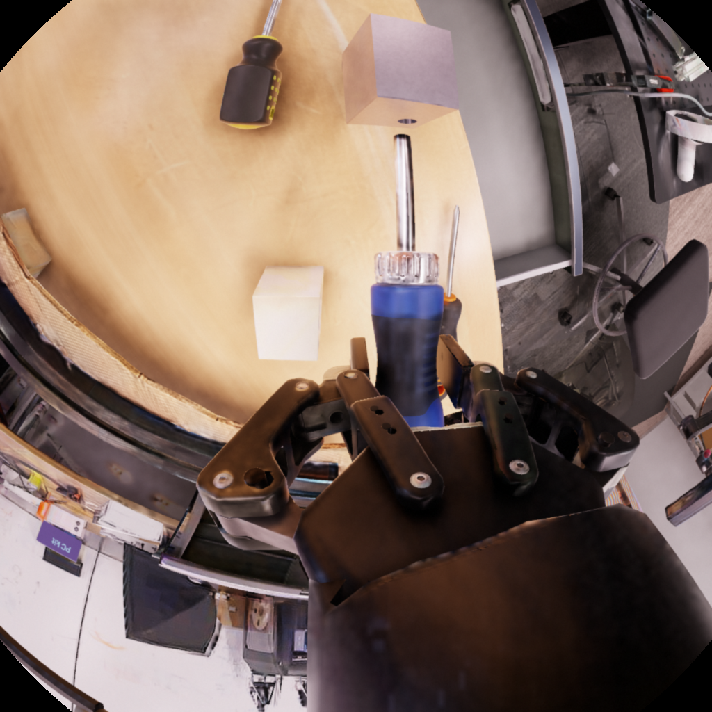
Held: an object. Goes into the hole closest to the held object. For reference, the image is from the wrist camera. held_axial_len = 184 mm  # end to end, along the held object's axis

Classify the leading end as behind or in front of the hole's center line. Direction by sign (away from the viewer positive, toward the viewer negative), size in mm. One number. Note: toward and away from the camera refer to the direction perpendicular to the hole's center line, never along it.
-2.2

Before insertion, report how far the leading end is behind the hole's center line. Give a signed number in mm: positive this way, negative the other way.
-2.2

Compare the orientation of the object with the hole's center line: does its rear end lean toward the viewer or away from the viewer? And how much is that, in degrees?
toward, 11°

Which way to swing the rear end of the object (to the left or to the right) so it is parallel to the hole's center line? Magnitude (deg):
0°

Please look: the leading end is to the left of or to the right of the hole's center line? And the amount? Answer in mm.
left, 3.0 mm
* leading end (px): [401, 137]
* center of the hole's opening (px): [407, 121]
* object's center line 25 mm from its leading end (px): [404, 185]
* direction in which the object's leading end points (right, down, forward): [-0.02, -0.96, -0.27]

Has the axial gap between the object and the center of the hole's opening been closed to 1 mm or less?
no
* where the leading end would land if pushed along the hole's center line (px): [400, 120]
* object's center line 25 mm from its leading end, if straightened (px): [404, 187]
